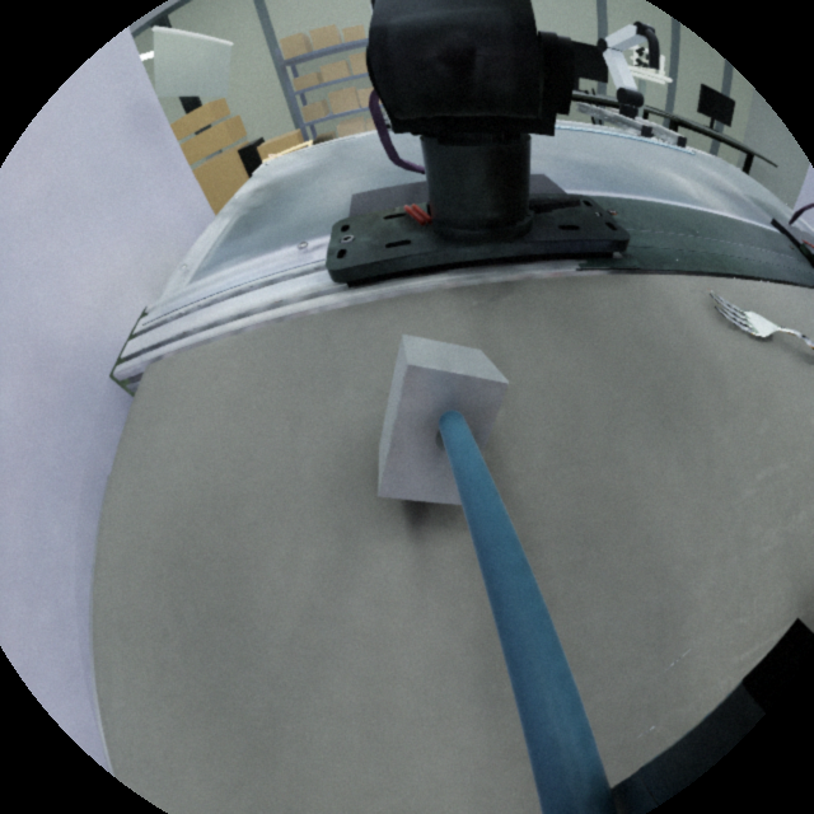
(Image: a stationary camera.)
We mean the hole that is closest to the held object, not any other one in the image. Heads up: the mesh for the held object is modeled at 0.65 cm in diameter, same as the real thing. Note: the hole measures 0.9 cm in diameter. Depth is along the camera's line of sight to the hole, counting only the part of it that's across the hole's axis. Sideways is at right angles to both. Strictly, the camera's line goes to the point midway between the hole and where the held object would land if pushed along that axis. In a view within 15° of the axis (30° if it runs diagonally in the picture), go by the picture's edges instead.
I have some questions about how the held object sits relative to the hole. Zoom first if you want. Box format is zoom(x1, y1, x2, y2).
zoom(360, 350, 520, 510)
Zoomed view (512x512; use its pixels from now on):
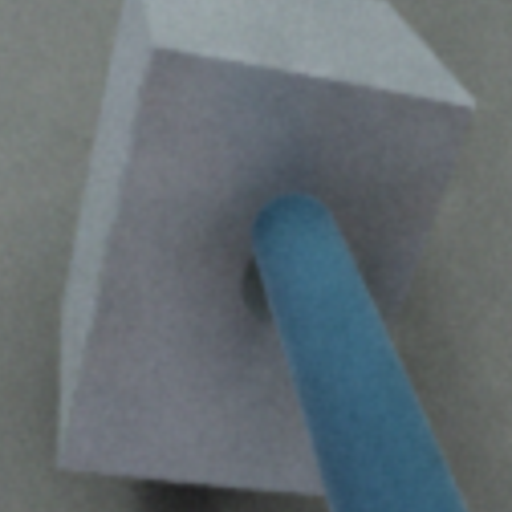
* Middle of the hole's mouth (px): (296, 283)
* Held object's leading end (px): (290, 226)
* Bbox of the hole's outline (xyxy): [241, 234, 350, 329]

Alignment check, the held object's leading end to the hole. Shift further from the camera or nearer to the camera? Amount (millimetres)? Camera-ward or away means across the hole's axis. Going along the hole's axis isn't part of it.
5.5 mm further

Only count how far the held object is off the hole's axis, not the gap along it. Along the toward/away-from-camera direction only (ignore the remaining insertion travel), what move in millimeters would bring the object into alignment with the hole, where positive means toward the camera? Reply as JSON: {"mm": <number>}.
{"mm": -5.5}
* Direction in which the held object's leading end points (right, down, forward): [-0.05, -0.39, 0.92]
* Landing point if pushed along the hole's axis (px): (289, 224)

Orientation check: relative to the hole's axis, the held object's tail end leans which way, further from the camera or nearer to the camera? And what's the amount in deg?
4° nearer
